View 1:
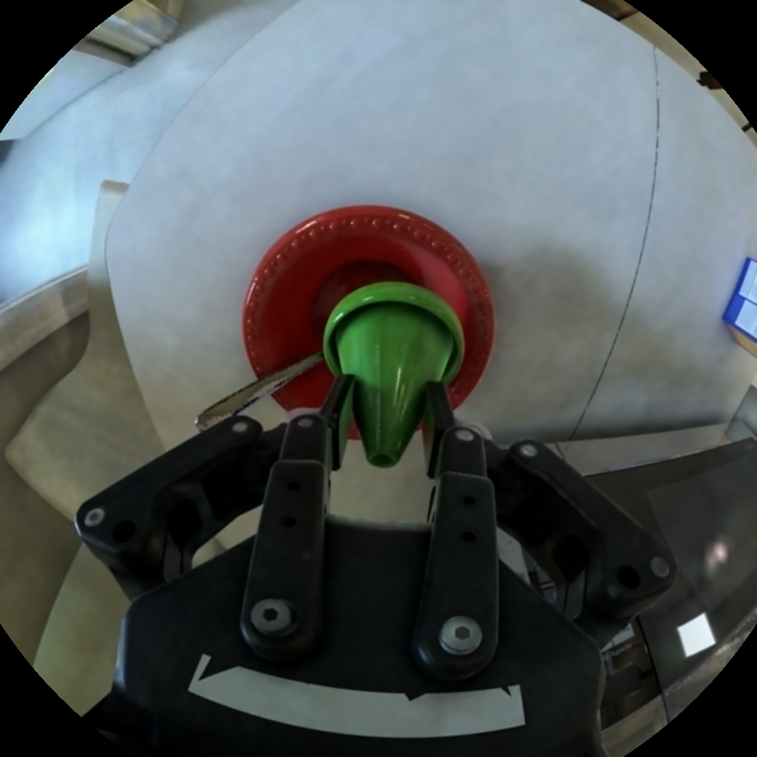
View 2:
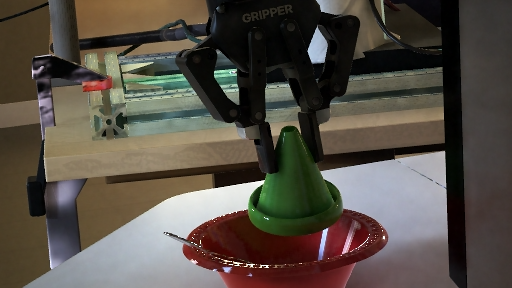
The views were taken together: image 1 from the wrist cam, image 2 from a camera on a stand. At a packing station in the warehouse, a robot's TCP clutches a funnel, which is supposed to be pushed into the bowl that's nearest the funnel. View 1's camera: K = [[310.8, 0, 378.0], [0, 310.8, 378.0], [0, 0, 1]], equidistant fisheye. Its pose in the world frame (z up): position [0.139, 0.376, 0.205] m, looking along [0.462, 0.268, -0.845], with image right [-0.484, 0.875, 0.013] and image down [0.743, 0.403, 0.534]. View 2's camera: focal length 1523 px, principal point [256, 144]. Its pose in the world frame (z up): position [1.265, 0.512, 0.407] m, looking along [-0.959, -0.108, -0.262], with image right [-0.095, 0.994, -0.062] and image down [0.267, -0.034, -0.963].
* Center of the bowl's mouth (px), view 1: [367, 347]
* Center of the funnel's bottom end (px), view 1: [394, 341]
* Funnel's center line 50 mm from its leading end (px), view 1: [387, 419]
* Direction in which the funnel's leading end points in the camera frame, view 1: [0.09, -0.70, 0.71]
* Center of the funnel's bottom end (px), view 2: [295, 212]
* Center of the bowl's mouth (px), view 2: [284, 234]
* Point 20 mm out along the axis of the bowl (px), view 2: [283, 208]
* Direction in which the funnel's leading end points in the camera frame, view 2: [0.07, 0.88, 0.48]
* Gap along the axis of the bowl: 1.20 cm
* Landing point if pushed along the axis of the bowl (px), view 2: [296, 227]
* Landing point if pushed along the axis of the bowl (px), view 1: [392, 332]
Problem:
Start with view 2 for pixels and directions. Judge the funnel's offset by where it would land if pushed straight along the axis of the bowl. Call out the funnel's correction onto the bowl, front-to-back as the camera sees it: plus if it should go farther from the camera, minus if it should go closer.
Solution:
-13.8 mm
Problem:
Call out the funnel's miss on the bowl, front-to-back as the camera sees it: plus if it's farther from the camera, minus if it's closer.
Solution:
+13.8 mm
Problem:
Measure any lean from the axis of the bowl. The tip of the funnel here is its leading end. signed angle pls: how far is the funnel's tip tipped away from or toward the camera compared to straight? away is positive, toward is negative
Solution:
+13°
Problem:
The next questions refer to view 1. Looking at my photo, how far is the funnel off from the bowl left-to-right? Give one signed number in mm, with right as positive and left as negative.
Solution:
+14.4 mm
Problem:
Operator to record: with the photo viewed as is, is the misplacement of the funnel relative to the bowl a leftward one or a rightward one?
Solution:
Rightward
